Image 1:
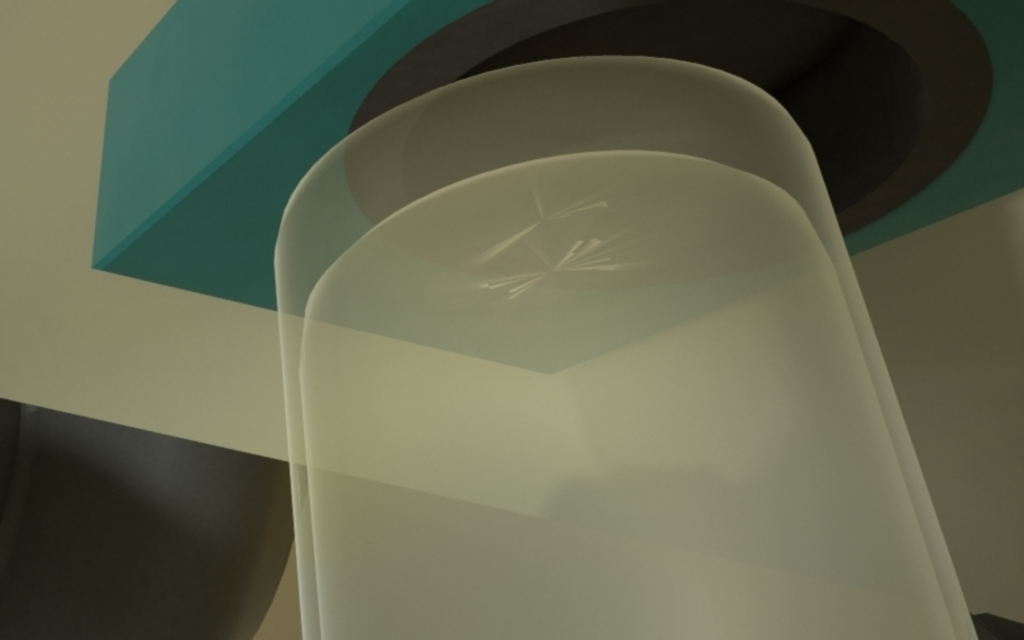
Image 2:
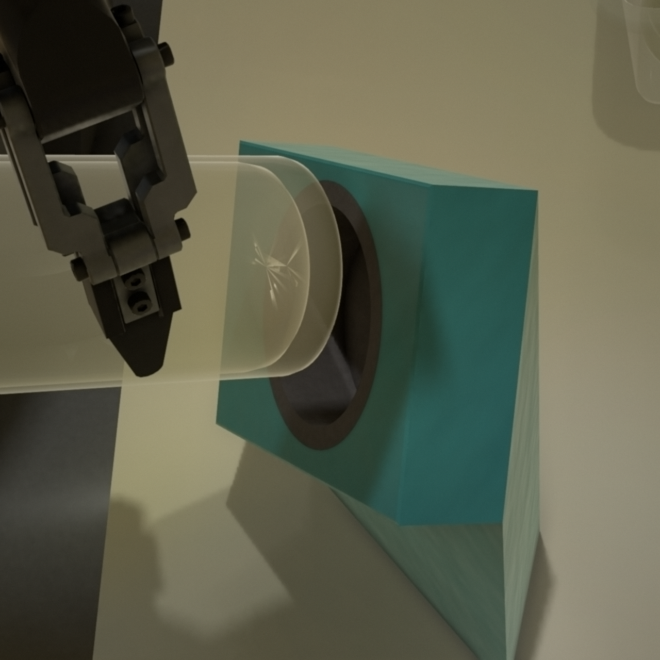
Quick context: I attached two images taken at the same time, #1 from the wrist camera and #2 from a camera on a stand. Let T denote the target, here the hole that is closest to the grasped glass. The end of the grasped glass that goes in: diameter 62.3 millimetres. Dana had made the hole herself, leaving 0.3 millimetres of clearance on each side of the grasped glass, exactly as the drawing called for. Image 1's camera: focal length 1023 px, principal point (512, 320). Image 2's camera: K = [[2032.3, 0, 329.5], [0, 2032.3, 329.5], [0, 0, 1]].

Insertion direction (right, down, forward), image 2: [0.90, 0.02, 0.44]
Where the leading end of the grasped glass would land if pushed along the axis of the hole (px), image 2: (310, 266)
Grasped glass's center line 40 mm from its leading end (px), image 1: (608, 545)
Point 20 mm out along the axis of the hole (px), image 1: (677, 317)
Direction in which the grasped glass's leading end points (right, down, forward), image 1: [-0.16, -0.90, 0.41]
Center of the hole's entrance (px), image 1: (658, 166)
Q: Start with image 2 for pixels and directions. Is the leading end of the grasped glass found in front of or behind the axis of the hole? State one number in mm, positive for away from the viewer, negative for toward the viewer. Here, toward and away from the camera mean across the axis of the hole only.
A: +6
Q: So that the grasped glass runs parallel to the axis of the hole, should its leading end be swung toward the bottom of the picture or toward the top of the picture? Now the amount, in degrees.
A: Down, 3°
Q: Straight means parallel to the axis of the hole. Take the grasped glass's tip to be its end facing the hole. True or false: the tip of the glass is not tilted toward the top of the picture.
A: False
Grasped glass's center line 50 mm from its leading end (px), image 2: (131, 270)
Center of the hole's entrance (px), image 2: (319, 315)
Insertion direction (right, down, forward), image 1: [-0.06, -0.93, 0.36]
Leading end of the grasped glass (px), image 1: (541, 211)
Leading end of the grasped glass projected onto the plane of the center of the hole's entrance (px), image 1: (537, 163)
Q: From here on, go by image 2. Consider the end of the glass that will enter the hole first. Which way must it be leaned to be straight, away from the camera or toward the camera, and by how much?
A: Toward the camera, 6°
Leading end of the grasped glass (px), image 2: (290, 265)
